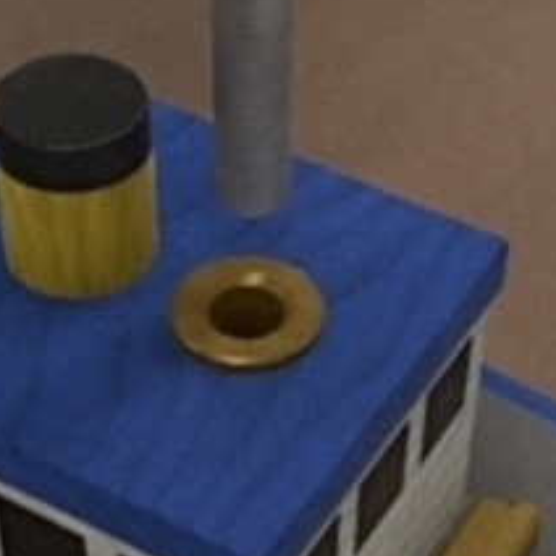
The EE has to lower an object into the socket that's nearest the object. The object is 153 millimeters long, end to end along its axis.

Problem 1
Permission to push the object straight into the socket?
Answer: Not yet. Shift the object 0.7 mm to the left and 4.7 mm nearer to the camera. Then slide it straight in.
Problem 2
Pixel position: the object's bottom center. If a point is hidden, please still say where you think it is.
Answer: (253, 204)
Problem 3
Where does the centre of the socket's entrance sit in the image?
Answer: (247, 305)
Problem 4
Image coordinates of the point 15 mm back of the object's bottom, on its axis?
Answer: (253, 90)
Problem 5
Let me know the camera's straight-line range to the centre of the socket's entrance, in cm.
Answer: 18.9 cm
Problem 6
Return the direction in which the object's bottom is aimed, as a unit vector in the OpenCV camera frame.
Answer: [-0.05, 0.72, 0.69]
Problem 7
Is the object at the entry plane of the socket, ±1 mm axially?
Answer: No
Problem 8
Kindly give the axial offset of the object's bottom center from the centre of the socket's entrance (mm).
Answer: 10.5
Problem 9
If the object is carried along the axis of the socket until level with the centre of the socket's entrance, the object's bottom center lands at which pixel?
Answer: (253, 276)
